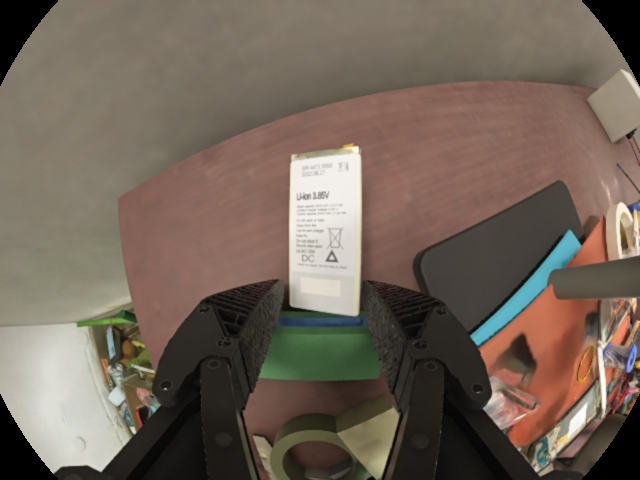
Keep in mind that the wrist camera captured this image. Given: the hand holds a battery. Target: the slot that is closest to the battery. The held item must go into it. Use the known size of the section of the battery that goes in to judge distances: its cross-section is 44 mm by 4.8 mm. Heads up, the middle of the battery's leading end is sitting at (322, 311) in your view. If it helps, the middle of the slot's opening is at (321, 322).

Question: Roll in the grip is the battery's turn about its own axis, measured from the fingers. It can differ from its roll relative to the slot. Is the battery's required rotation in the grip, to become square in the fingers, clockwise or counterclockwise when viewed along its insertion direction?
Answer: Counterclockwise
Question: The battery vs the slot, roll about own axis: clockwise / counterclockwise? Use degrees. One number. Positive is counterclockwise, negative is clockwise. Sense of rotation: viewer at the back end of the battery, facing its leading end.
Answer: -24
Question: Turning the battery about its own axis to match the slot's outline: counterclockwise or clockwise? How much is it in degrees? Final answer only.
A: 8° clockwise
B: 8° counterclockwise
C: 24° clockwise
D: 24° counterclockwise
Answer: D
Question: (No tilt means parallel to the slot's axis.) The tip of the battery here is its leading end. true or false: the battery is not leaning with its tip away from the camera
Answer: true
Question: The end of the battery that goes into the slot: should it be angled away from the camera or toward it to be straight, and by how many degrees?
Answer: Away from the camera, 9°
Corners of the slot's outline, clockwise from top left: (282, 317), (361, 317), (364, 325), (279, 325)
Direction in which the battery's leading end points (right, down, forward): [-0.01, 1.00, 0.04]
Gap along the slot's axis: 8 mm
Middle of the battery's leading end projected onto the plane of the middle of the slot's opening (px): (322, 322)
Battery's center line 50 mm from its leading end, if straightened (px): (322, 226)
